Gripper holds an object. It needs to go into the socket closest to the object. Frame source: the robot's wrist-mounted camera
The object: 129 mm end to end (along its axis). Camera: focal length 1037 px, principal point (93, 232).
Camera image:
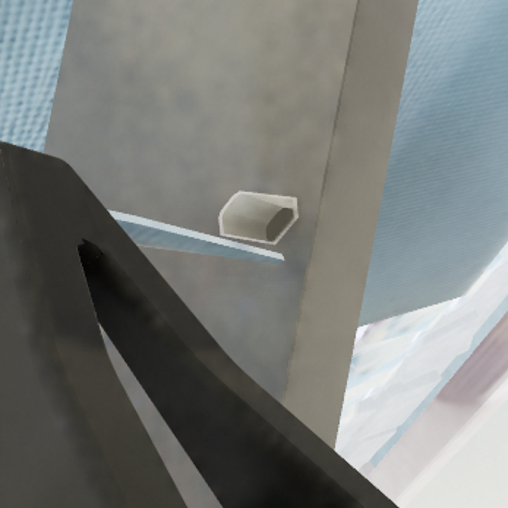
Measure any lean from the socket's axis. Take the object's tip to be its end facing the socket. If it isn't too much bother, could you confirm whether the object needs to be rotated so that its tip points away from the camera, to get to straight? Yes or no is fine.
No
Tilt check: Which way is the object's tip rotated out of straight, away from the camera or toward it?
The tip is rotated 6° away from the camera.
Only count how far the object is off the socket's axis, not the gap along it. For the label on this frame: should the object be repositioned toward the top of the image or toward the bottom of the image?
Top
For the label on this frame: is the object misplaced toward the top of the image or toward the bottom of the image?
Bottom
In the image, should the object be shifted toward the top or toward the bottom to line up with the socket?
Toward the top
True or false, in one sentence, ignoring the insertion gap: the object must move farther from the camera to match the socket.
True, it must move farther from the camera.
